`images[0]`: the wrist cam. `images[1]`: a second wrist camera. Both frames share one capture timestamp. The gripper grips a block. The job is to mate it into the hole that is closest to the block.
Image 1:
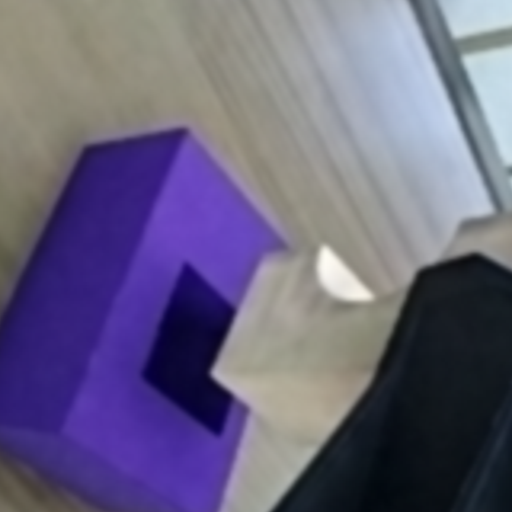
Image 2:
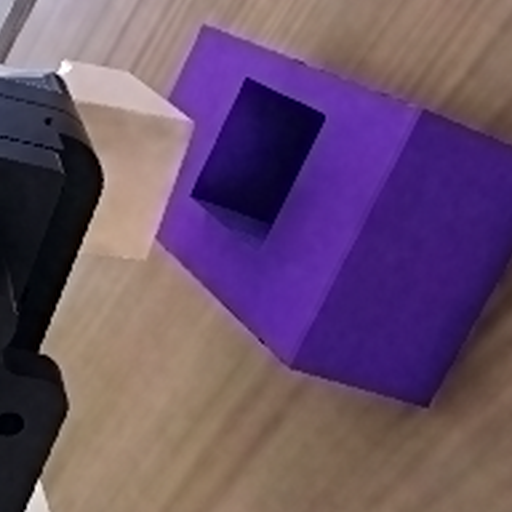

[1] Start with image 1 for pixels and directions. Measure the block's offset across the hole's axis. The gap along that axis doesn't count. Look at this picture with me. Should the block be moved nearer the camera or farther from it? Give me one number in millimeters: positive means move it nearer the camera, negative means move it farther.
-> -9.2 mm
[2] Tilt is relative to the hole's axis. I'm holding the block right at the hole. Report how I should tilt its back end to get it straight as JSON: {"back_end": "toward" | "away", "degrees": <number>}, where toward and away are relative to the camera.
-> {"back_end": "away", "degrees": 8}
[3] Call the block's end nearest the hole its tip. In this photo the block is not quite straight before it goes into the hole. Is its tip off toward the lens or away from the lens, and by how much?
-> Away from the lens, 8°
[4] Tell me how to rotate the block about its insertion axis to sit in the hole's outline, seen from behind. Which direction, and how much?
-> Counterclockwise, 4 degrees
